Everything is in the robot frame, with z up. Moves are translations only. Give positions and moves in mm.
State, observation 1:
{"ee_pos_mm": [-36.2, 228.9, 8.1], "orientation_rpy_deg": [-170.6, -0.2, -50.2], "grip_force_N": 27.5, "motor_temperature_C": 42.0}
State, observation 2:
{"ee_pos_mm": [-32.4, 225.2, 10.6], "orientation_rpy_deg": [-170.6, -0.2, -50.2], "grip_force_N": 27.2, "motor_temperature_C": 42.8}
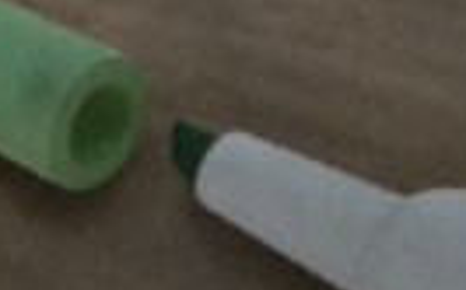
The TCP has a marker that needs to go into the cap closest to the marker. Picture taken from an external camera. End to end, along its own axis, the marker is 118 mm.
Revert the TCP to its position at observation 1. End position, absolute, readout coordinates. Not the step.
[-36.2, 228.9, 8.1]
